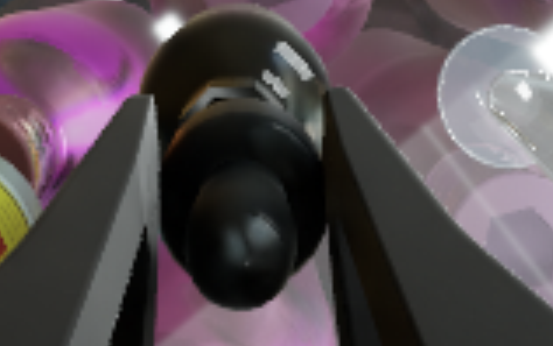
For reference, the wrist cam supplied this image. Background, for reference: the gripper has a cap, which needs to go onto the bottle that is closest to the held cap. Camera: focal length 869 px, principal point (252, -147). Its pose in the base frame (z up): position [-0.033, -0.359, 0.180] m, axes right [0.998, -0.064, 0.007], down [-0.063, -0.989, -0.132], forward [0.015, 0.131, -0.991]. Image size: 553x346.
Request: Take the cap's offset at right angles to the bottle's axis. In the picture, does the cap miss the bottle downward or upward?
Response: It misses downward in the picture.
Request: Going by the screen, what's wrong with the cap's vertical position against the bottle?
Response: It's low
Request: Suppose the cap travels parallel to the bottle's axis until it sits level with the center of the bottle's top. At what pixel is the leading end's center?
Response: (243, 165)
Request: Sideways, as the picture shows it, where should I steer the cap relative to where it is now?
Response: Further left
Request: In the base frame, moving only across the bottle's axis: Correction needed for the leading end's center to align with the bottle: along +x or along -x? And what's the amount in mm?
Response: 1.3 mm -x
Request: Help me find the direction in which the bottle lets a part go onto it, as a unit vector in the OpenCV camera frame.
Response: [-0.01, 0.13, 0.99]
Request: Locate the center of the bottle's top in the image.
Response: (233, 142)
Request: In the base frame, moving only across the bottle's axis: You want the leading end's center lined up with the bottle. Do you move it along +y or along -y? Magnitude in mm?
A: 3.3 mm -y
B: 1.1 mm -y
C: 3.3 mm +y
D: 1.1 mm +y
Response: C
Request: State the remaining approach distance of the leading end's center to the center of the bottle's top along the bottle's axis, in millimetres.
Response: Hard to tell when looking along the axis: roughly 0 to 14 mm. A look from the side would help.
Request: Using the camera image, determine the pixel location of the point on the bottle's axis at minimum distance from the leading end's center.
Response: (232, 154)
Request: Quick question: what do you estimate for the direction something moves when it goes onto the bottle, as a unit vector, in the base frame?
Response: [0.00, 0.00, -1.00]
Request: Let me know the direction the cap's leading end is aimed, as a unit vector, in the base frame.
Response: [0.00, 0.01, -1.00]
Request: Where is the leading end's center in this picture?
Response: (242, 178)
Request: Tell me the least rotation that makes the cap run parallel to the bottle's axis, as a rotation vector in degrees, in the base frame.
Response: [0, 0, 0]
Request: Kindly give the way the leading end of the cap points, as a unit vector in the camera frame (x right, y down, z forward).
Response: [0.00, 0.13, 0.99]
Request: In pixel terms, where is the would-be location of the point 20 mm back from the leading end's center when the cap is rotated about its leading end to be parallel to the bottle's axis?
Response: (242, 220)
